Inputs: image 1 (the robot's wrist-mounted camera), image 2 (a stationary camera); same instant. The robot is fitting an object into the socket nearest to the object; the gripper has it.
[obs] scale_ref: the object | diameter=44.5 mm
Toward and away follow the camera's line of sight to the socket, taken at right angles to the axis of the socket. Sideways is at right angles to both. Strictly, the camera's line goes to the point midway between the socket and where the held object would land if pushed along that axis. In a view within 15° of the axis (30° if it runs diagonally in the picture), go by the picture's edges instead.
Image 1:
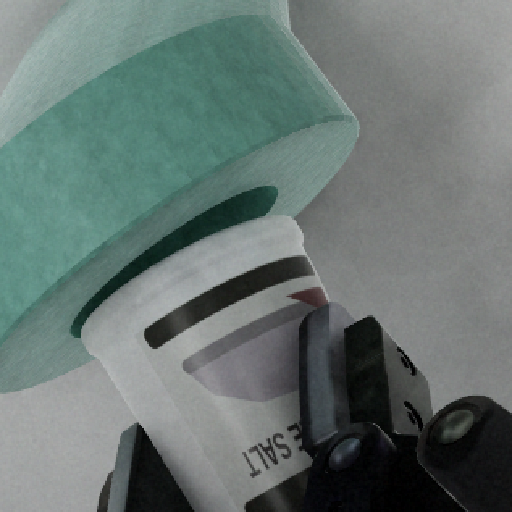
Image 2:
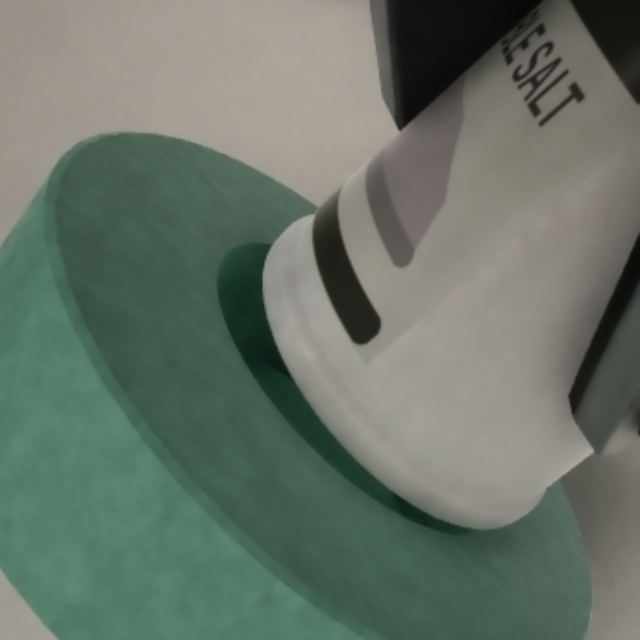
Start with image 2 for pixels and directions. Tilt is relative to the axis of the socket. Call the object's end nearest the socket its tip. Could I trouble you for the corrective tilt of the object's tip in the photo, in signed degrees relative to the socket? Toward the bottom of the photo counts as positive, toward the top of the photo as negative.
+4°
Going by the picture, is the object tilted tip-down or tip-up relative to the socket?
tip-up
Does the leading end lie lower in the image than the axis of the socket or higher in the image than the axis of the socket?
lower
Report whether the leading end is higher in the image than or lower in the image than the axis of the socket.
lower
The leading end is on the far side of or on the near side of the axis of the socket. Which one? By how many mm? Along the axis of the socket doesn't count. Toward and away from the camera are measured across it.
far side, 2.4 mm
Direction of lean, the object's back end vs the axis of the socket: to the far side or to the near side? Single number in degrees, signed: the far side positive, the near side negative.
-5
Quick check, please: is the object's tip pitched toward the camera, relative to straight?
No
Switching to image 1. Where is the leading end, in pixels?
(186, 276)
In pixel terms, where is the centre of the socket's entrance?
(176, 263)
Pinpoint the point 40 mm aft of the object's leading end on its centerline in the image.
(294, 471)
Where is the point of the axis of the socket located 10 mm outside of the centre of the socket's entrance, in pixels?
(208, 308)
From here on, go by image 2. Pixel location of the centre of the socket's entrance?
(375, 383)
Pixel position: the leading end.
(405, 378)
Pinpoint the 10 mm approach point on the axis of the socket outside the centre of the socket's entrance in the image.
(432, 328)
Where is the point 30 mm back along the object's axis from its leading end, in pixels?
(600, 219)
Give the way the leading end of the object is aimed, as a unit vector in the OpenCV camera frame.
[-0.72, 0.51, 0.48]
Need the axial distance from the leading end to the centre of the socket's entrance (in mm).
2.4 mm
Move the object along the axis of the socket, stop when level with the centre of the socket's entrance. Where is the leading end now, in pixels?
(393, 390)
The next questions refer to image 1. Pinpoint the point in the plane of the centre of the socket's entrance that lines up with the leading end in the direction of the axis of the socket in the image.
(179, 265)
